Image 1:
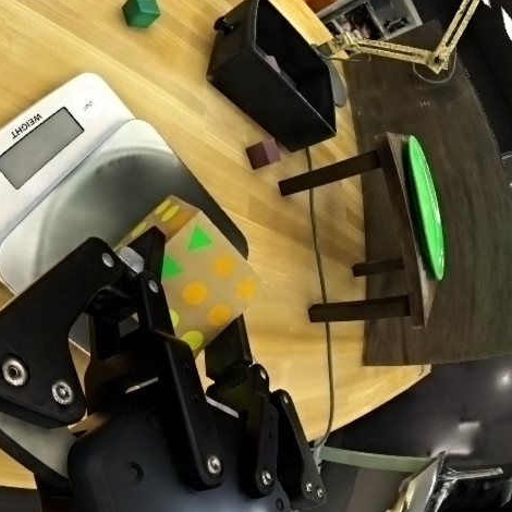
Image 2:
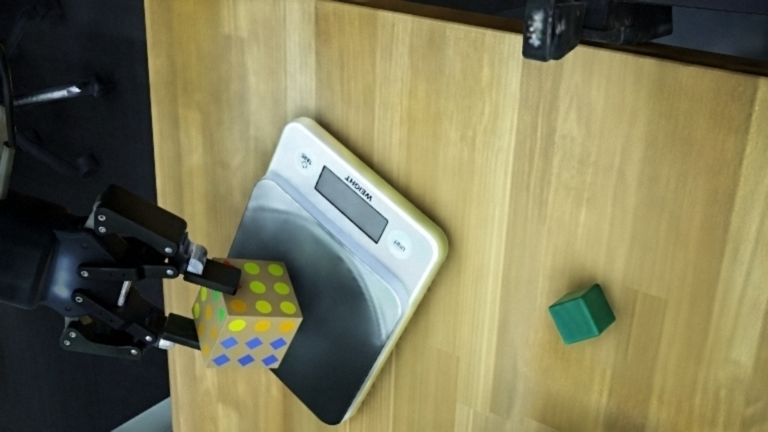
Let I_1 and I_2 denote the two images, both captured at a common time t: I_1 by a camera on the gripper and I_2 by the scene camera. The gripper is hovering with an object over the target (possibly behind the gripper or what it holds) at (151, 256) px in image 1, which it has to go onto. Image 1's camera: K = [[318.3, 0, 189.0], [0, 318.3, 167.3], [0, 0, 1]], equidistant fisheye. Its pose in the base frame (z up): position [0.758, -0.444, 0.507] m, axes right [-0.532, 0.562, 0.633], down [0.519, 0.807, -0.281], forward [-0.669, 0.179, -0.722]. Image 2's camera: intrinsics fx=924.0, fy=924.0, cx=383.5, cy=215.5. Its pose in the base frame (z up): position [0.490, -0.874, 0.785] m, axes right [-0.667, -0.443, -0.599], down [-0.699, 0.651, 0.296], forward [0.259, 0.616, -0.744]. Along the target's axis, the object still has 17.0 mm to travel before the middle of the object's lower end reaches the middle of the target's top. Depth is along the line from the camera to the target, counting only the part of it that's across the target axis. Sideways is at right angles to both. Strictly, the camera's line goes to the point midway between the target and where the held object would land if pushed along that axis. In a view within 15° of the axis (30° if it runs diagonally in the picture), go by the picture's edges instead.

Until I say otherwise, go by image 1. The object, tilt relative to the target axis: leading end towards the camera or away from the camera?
Away

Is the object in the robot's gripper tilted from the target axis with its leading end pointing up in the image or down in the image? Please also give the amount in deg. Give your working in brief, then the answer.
Leading end at (167,256)
50 mm back along its center line: (191,288)
If it were straight, that would be at (225,249)
The difference has a component of 33.5 px down in the image
At about 2.03 px/mm, that's 33.5 / 2.03 = 16.5 mm
Its rear end leans asin(16.5 / 50) = 19° that way, so its leading end points up in the image
So: Up, 19°

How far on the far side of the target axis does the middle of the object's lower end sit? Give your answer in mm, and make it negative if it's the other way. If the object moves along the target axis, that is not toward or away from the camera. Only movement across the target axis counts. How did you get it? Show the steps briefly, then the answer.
Image 1: leading end at (167,256), target at (151,256)
Image 2: leading end at (281,314), target at (297,305)
Let g be the gap along the axis, d the offset away from image 1's camera, and s the offset downward in image 1
s ≈ 1.3 mm
In image 1 it looks 9.6 mm out along the axis: 0.54 g + 0.84 d = 9.6
In image 2 it looks 13.7 mm out along the axis: 0.76 g + 0.2 d + 0.62 s = 13.7
Solving: g = 16.8 mm, d = 0.6 mm
So: +0.6
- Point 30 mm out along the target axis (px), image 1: (179,253)
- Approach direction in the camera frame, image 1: [-0.63, 0.28, 0.72]
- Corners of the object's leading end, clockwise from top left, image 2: (284,261), (303,318), (277,368), (260,311)
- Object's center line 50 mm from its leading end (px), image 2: (216,312)
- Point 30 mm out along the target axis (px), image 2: (269,320)
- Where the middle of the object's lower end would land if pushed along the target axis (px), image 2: (296,306)
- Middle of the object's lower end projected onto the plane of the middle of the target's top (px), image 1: (152,258)

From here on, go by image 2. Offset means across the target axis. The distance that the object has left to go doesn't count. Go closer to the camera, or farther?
Closer.

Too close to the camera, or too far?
Too far.
